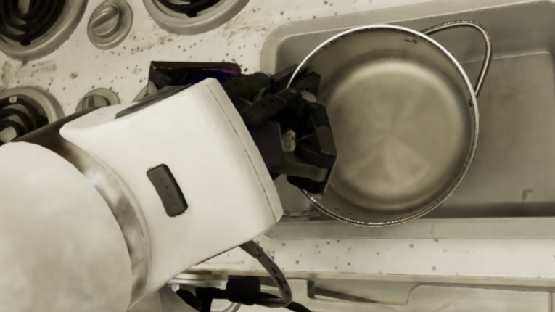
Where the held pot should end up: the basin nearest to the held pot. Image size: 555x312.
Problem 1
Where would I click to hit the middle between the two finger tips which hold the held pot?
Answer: (304, 83)
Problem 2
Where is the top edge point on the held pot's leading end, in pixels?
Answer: (382, 63)
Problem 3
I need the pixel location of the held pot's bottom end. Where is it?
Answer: (388, 133)
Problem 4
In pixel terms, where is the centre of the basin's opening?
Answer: (407, 115)
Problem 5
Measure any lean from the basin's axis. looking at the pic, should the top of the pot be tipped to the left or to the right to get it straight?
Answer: left
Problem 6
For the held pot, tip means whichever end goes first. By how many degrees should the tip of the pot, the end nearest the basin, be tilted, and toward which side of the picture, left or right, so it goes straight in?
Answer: 5° to the right
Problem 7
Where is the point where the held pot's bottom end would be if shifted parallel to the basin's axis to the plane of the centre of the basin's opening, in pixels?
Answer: (396, 141)
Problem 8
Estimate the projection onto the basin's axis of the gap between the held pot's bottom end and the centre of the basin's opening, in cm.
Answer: 2.2 cm
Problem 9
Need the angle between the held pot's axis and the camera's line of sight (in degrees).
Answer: 10°
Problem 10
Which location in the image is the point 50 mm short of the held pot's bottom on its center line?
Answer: (376, 127)
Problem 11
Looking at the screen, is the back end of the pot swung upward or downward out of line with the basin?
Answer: downward
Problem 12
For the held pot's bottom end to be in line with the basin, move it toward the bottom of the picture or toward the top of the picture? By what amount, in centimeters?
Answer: up, 1.9 cm
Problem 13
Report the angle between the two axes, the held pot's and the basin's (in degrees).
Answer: 13°
